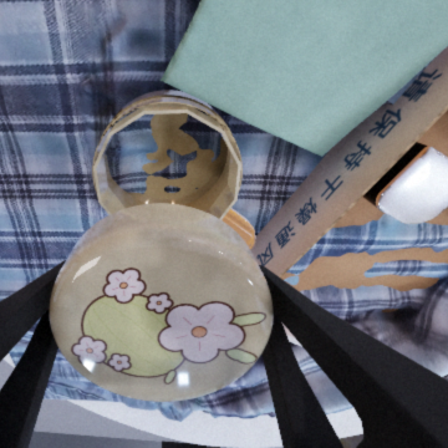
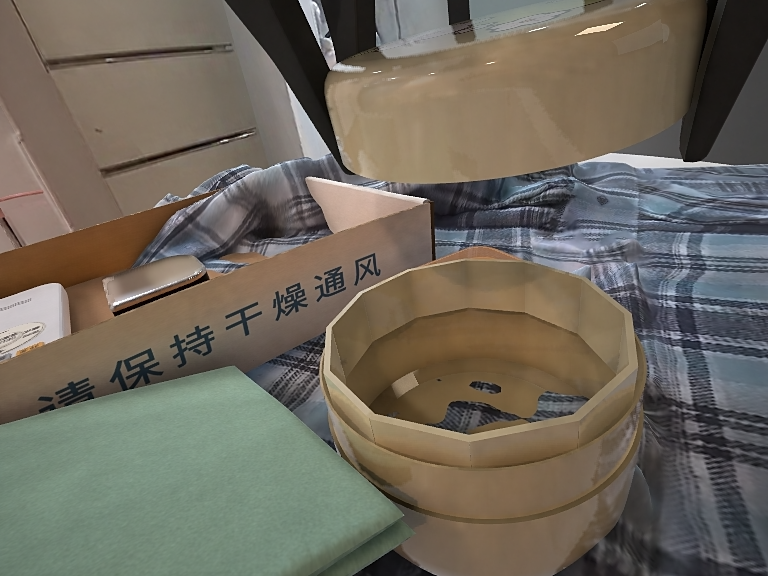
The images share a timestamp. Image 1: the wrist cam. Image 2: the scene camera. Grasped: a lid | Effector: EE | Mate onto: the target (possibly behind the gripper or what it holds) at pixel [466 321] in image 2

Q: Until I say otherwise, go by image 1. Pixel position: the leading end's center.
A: x=161, y=292

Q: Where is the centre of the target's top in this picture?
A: x=167, y=184

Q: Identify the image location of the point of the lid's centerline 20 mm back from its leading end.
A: x=160, y=335

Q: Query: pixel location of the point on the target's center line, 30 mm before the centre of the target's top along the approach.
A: x=166, y=219

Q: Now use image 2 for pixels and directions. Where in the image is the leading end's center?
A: x=494, y=119

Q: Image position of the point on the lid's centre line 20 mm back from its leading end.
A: x=488, y=19

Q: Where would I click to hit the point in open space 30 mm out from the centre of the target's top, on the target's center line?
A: x=456, y=194

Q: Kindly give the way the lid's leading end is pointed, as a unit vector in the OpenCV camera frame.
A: [0.22, 0.81, 0.55]

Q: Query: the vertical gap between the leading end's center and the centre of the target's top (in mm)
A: 39.6 mm

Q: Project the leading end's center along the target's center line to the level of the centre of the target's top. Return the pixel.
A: x=499, y=269

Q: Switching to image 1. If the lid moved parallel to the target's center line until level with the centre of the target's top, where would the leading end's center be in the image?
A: x=163, y=232

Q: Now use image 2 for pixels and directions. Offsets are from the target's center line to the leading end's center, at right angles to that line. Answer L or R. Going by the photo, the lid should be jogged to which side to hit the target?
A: L

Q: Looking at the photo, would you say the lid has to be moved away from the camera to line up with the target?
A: No

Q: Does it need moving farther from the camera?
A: No.

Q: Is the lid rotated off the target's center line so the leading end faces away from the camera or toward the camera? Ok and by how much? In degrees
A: Away, 7°

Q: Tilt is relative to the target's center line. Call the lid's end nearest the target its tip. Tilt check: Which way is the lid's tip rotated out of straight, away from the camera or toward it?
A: The tip is rotated 7° away from the camera.

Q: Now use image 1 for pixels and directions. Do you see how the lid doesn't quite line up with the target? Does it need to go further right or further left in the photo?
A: It needs to go further right.

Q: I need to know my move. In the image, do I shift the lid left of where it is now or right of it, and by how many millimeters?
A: Right of it, 1.5 mm
